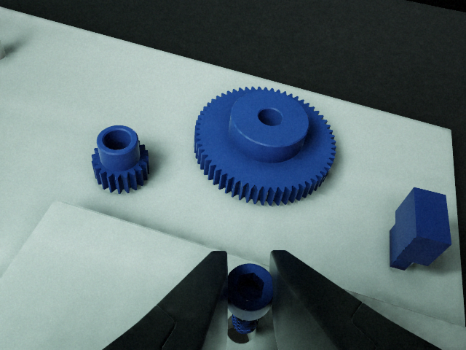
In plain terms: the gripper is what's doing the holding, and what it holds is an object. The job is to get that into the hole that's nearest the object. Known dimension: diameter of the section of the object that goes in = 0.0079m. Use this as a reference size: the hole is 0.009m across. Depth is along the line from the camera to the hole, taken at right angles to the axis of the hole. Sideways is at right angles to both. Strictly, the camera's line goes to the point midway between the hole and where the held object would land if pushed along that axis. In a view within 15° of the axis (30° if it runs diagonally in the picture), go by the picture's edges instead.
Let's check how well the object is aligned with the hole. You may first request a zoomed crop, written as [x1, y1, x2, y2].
[190, 250, 290, 350]
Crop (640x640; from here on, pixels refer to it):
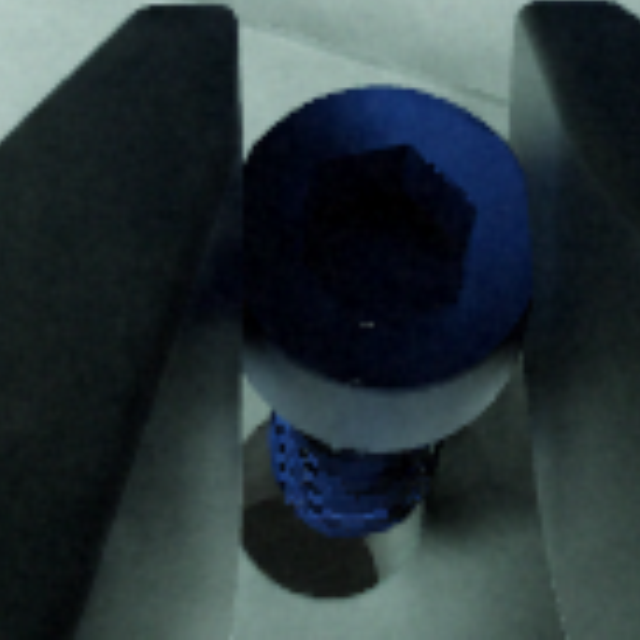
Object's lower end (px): [352, 450]
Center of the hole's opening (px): [326, 497]
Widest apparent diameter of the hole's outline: 197 px
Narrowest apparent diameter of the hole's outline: 185 px
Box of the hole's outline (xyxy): [231, 402, 421, 596]
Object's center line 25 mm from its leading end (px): [381, 256]
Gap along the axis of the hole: 2.4 mm
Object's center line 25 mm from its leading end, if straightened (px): [436, 237]
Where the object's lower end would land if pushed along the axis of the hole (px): [345, 467]

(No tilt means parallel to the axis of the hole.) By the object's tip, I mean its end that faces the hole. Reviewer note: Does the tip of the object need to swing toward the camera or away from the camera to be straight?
The tip needs to swing 4° toward the camera.

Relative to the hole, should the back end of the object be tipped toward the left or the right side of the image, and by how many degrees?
Toward the right side, 4 degrees

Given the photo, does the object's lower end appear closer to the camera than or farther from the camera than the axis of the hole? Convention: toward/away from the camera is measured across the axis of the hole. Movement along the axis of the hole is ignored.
Farther

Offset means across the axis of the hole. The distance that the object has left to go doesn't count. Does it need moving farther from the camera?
No.
